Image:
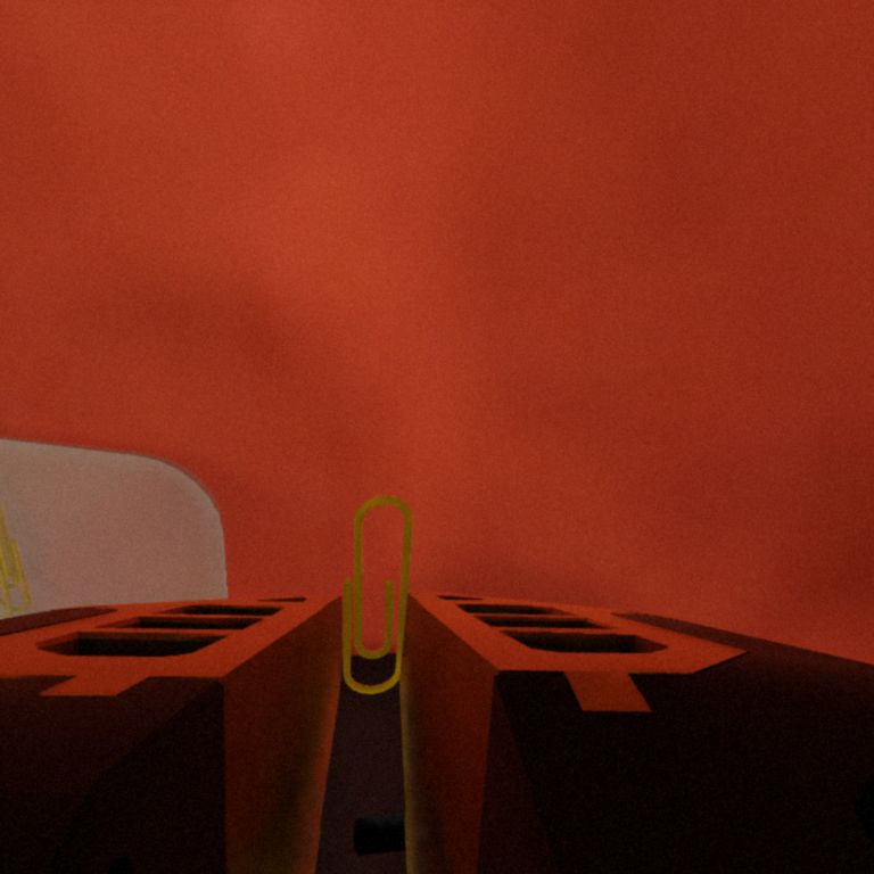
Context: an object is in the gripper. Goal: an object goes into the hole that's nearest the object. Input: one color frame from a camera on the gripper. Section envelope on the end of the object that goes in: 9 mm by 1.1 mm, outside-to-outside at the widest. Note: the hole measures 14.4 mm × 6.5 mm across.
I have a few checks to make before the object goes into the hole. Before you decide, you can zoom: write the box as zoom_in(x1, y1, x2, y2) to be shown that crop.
zoom_in(140, 444, 570, 874)
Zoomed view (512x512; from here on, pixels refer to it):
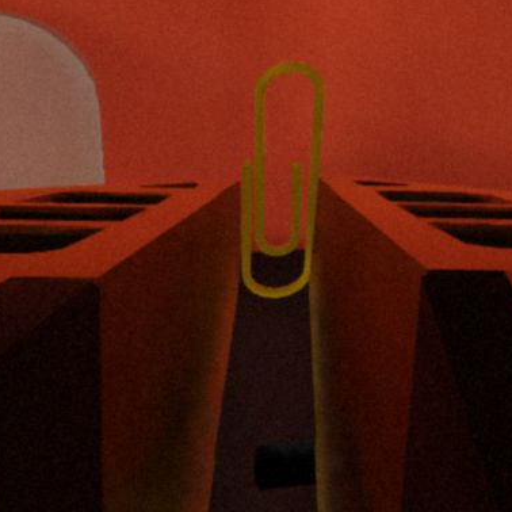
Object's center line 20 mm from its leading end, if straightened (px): [282, 174]
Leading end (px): [276, 296]
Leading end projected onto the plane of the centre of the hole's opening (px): [269, 459]
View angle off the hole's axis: 31°
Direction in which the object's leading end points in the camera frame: [-0.06, 0.90, 0.44]

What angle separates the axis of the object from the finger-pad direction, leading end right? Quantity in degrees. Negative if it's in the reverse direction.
1
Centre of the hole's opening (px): [302, 462]

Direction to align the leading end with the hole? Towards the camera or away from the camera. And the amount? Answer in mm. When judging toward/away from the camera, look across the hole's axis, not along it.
0.3 mm towards
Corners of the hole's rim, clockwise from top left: [252, 446], [346, 435], [353, 478], [254, 490]
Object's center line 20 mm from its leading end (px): [279, 172]

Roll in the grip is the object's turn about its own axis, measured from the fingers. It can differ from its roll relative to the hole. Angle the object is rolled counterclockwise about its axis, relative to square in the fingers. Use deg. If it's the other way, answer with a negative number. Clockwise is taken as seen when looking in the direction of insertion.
6
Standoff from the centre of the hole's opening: 34.4 mm

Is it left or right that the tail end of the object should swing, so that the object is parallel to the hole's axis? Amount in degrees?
1° right

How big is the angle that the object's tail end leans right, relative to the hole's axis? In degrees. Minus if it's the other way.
-1

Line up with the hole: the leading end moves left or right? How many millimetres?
4.8 mm right

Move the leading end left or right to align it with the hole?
Right
